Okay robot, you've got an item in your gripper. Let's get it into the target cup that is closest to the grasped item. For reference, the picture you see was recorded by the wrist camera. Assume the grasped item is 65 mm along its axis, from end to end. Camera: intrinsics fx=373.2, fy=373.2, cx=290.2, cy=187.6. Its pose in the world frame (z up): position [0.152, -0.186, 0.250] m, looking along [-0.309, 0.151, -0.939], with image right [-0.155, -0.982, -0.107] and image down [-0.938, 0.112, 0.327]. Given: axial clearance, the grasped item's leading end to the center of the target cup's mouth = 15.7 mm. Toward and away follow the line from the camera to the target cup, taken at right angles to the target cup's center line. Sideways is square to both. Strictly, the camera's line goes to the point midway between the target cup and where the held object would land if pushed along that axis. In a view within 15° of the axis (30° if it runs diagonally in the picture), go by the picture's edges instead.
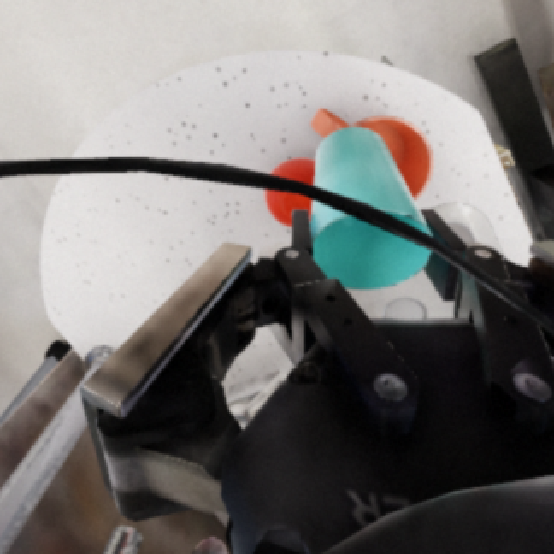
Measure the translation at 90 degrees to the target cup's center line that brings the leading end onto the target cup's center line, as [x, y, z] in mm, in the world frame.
[-12.7, -16.0, 0.0]

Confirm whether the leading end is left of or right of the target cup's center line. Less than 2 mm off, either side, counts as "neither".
Left

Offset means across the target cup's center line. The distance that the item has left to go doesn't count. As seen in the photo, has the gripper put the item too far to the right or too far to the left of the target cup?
It has put it too far to the left.

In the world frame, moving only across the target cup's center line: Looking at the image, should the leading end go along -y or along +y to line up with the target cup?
-y

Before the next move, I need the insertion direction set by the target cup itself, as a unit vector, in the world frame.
[0.00, 0.00, -1.00]

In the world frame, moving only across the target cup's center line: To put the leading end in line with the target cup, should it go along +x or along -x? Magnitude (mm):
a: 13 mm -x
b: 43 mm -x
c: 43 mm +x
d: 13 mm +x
a

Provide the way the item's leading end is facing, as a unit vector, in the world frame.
[0.38, 0.03, -0.93]

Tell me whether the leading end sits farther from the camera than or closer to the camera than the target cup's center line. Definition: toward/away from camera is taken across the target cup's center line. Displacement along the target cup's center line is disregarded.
Closer

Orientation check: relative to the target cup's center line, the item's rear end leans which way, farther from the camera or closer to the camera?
Farther

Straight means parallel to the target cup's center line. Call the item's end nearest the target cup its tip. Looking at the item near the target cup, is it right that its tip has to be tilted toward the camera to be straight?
No

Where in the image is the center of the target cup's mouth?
(380, 167)

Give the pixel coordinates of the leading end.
(351, 156)

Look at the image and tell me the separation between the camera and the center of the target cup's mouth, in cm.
21.8 cm

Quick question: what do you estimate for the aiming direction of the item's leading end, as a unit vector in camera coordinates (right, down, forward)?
[0.02, -0.65, 0.76]

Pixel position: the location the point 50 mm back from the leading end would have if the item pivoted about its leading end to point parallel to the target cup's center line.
(357, 187)

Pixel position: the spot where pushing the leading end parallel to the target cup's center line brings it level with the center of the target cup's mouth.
(350, 149)
